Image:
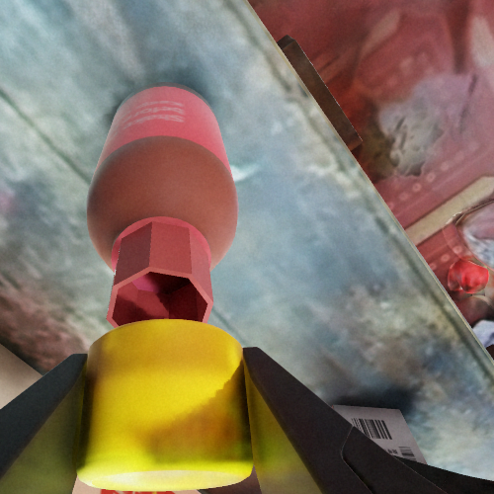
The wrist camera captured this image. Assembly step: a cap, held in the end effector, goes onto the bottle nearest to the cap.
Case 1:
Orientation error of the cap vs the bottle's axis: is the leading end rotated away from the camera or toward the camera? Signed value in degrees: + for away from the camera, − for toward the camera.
-26
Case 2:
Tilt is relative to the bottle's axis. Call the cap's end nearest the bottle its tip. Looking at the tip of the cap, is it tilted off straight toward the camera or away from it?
Toward
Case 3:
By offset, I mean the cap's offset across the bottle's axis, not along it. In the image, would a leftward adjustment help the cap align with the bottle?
Yes
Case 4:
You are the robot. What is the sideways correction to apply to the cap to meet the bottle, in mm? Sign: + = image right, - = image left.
-1.7 mm
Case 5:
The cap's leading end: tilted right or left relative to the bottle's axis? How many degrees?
1 degree left
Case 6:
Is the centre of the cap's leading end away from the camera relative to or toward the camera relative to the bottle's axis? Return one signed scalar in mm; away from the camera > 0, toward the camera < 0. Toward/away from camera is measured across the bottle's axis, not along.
-5.7
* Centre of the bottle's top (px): (159, 311)
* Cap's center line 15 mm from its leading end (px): (165, 417)
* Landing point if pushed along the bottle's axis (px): (166, 293)
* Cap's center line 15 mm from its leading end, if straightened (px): (165, 400)
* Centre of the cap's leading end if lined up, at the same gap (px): (157, 364)
